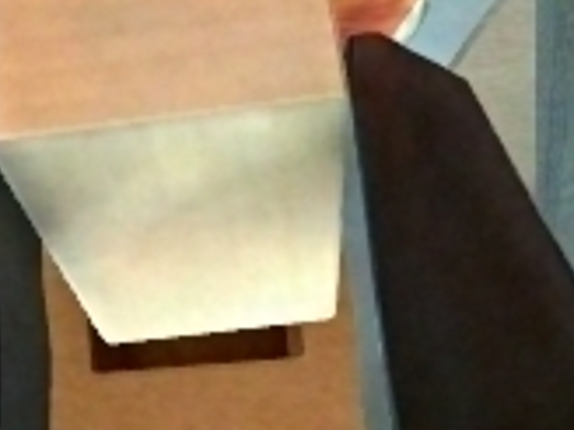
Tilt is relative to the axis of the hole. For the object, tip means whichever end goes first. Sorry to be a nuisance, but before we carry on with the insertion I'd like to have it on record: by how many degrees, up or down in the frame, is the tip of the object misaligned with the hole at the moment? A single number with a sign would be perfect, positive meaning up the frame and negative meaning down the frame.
-11°
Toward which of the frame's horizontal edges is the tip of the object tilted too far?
Toward the bottom edge
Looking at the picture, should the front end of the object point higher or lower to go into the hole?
higher
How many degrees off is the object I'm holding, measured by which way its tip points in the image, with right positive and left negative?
10°
